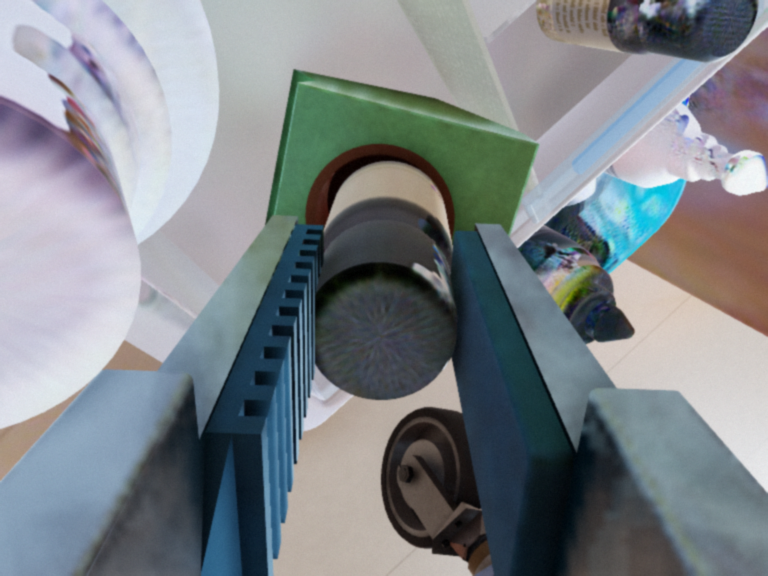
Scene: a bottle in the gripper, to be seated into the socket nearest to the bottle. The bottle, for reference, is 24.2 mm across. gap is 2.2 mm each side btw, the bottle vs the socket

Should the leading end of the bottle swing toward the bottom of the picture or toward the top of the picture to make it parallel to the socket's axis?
down

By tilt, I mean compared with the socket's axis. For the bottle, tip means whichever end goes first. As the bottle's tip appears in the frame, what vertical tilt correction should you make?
Tip tilted down

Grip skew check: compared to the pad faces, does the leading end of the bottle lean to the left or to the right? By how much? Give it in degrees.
2° right

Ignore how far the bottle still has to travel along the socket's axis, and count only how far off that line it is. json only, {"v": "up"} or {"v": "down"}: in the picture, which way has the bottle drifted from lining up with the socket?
{"v": "up"}

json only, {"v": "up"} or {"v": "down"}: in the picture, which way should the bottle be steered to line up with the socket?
{"v": "down"}

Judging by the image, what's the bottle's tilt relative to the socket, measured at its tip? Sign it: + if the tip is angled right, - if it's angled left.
-2°

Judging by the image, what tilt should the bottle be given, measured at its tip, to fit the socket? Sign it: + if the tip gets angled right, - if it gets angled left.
2°
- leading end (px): [388, 216]
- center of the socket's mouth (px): [379, 220]
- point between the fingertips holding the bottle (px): [384, 277]
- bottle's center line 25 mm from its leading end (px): [386, 253]
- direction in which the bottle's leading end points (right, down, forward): [0.03, -0.38, 0.93]
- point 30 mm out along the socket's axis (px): [368, 260]
